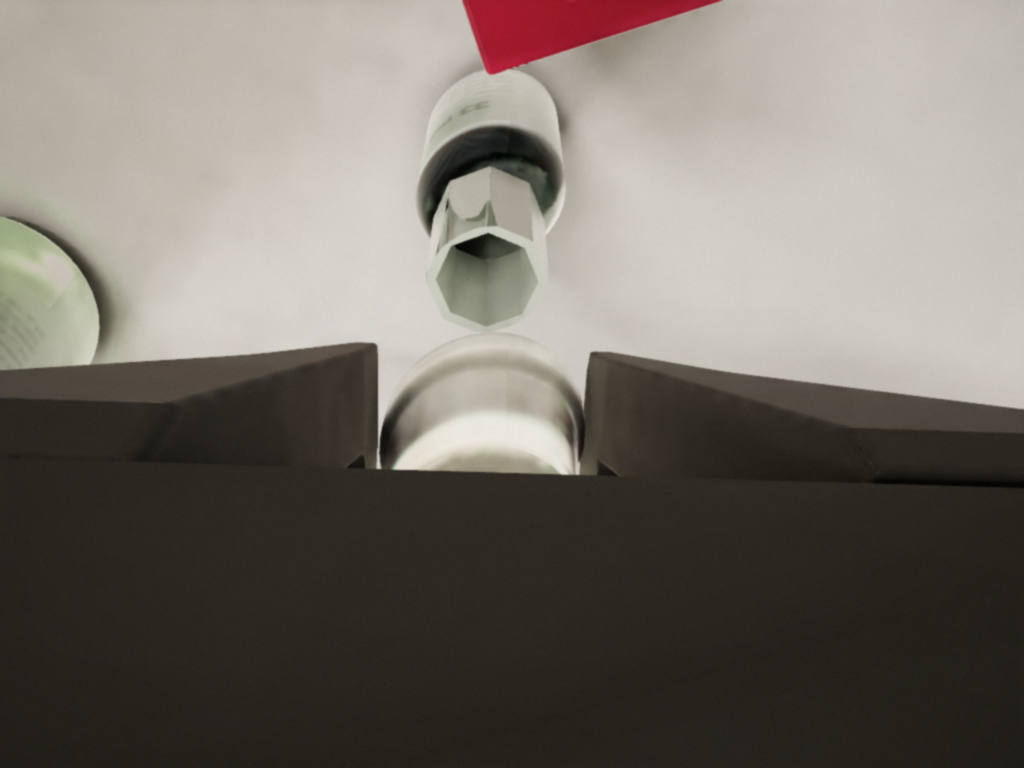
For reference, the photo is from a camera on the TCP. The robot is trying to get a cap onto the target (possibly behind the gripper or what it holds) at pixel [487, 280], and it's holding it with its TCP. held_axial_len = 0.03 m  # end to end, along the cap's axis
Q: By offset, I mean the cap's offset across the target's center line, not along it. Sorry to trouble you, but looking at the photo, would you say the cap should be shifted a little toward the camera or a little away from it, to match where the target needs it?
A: away
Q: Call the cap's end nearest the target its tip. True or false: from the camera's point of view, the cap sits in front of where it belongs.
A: True
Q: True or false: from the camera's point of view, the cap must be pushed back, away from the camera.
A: True
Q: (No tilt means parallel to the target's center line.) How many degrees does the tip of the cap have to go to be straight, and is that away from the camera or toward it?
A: 10.8°, toward the camera
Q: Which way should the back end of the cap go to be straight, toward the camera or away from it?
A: Away from the camera, by 10.8°.
